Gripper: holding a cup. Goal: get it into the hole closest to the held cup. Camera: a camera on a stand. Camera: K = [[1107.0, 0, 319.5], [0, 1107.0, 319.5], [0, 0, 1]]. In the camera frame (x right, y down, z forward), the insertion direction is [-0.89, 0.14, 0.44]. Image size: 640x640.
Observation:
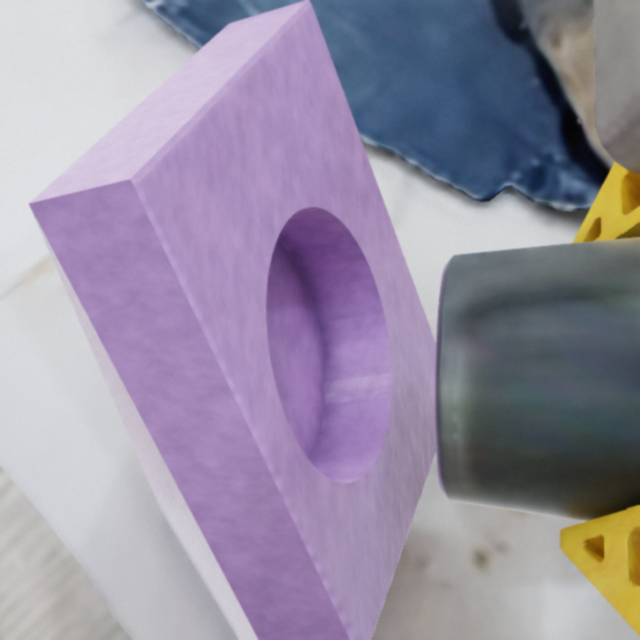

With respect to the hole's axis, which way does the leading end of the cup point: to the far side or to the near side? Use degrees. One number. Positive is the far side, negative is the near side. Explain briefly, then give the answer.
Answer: If it were straight, the cup would be seen about 70° from end-on
It's seen about 85° from end-on
Its back end leans 85 - 70 = 15° to the far side, so its leading end points to the near side
Answer: -15
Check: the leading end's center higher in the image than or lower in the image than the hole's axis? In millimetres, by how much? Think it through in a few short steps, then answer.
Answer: Leading end at (445, 377), hole at (335, 343)
Gap along the axis ≈ 18.9 mm
Pushed straight in, it lands at (364, 387)
Its miss has a component of 47.1 px toward the bottom of the picture
Scale that way ≈ 4.68 px/mm
Offset = 47.1 / 4.68 = 10.1 mm
Answer: Lower, 10.1 mm
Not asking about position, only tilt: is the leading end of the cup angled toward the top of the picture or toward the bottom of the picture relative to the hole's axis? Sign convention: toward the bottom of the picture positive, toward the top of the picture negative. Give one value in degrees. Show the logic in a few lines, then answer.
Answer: Leading end at (445, 377)
30 mm back along its center line: (591, 380)
If it were straight, that would be at (586, 359)
The difference has a component of 22.8 px toward the bottom of the picture
At about 4.96 px/mm, that's 22.8 / 4.96 = 4.6 mm
Its back end leans asin(4.6 / 30) = 9° that way, so its leading end points toward the top of the picture
Answer: -9
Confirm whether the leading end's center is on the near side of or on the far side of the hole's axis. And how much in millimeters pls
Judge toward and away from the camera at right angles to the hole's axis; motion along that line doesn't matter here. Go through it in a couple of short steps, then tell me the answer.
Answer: Leading end at (445, 377), hole at (335, 343)
Gap along the axis ≈ 18.9 mm
Pushed straight in, it lands at (364, 387)
Its miss has a component of 22.3 px to the far side
Scale that way ≈ 1.96 px/mm
Offset = 22.3 / 1.96 = 11.4 mm
Answer: Far side, 11.4 mm
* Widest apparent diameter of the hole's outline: 277 px
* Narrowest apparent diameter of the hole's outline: 120 px
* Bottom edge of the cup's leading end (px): (443, 498)
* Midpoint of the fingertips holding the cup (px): (572, 409)
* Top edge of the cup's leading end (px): (447, 256)
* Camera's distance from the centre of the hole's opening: 23.2 cm
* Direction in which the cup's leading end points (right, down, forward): [-0.98, -0.01, 0.19]
